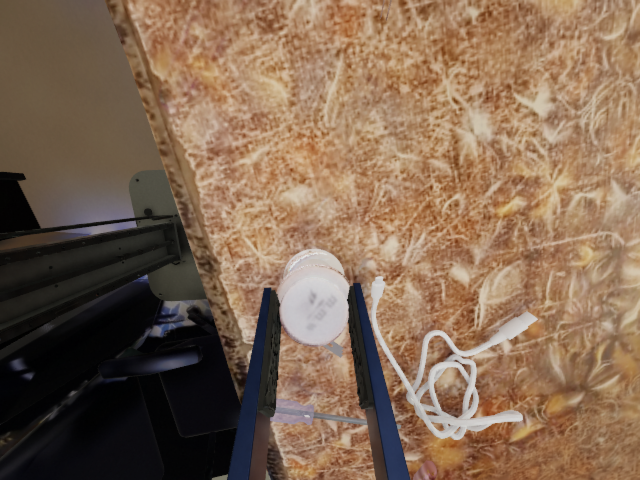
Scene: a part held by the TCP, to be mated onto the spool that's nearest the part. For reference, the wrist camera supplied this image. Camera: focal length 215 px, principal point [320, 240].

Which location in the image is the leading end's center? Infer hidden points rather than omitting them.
[314, 306]
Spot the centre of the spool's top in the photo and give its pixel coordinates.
[315, 302]
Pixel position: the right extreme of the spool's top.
[355, 300]
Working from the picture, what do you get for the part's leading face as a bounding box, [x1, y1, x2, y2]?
[282, 274, 346, 338]
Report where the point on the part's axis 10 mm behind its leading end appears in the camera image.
[314, 312]
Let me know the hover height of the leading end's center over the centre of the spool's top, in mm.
10.2 mm
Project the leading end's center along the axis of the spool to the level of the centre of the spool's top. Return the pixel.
[314, 299]
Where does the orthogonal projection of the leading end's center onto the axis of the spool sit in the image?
[315, 310]
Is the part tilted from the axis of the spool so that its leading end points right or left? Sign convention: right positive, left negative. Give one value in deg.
1
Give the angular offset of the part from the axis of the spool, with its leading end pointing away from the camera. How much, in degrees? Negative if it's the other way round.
10
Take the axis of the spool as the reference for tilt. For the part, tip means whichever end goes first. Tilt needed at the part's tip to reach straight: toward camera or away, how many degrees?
Toward, 10°
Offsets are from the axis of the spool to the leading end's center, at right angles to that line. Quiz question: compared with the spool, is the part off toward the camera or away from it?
Toward it
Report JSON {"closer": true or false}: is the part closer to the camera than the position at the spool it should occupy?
{"closer": true}
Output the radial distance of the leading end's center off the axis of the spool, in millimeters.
2.6 mm
